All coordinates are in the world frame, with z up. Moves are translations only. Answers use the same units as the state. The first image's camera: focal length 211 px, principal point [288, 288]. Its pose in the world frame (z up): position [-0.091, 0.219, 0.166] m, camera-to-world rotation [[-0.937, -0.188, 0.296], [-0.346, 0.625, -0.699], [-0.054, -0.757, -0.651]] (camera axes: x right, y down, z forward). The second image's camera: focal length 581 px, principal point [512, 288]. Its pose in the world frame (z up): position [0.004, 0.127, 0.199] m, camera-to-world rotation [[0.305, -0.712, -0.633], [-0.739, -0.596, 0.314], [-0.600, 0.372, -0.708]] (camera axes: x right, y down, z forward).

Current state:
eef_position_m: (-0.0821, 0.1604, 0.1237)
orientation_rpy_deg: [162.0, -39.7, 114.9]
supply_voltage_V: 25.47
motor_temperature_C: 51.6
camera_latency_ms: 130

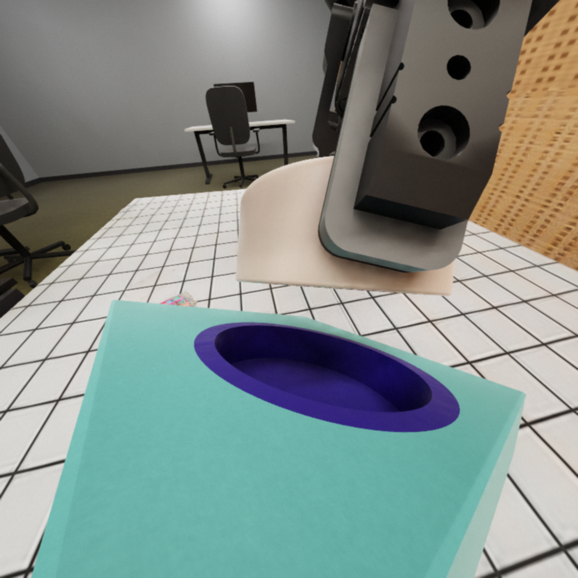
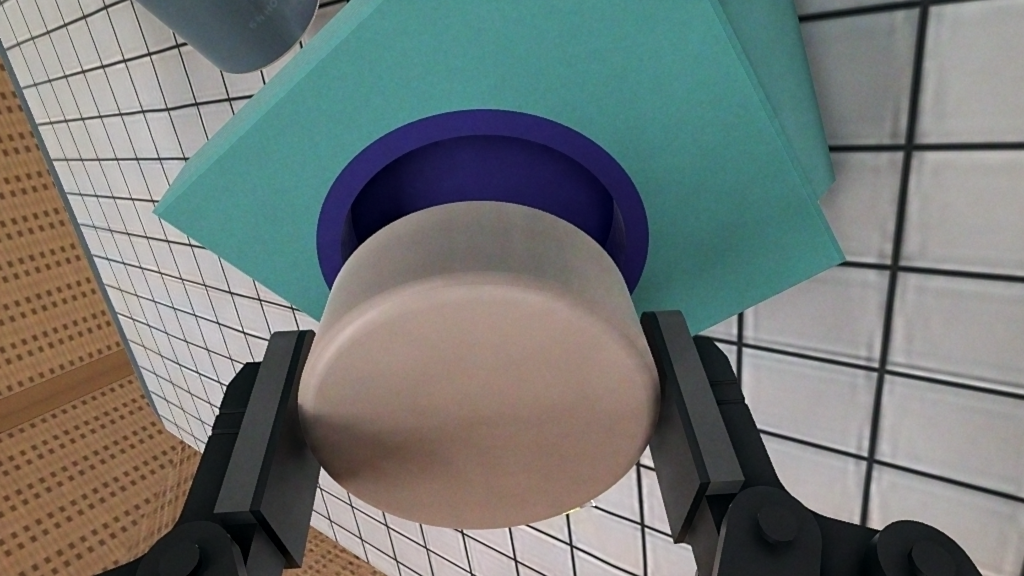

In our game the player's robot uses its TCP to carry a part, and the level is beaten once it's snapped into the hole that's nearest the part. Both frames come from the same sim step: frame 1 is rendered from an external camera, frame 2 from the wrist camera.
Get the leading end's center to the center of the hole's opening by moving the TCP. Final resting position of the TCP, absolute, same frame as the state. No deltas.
(-0.0807, 0.1748, 0.1066)
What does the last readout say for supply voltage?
25.47 V
